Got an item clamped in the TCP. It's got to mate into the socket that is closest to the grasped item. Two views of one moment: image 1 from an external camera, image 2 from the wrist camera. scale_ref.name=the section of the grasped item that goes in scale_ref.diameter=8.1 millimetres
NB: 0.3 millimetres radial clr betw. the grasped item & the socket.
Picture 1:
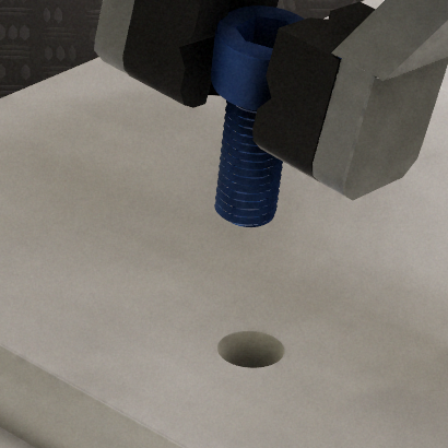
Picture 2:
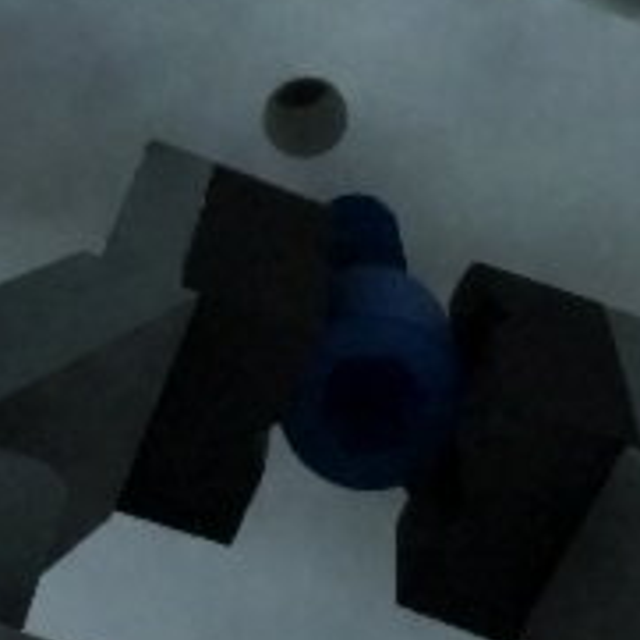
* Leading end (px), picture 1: [245, 210]
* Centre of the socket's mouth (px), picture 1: [250, 348]
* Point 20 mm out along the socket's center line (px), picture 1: [259, 220]
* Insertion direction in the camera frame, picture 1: [-0.08, 0.84, 0.54]
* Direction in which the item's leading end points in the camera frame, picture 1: [-0.13, 0.76, 0.63]
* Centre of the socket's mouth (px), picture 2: [305, 118]
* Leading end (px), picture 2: [354, 234]
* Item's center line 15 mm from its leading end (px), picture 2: [362, 313]
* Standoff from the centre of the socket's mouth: 19 mm
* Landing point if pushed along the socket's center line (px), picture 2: [332, 144]
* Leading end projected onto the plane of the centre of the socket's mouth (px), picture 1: [237, 332]
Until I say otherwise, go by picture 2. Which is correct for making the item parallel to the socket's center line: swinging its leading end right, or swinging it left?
Left
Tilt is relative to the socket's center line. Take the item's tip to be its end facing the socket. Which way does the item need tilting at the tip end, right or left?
Left
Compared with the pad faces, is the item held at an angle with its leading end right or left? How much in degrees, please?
0.6 deg left
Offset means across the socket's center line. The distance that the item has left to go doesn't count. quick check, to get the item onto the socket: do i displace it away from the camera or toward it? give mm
toward the camera, 4 mm
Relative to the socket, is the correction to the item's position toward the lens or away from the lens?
Toward the lens
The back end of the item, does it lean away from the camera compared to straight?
No
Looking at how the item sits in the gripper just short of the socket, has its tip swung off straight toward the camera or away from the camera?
Its tip has swung 6.5° away from the camera.
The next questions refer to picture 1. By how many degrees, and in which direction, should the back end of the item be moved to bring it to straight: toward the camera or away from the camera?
6.7°, away from the camera
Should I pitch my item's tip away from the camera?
No.
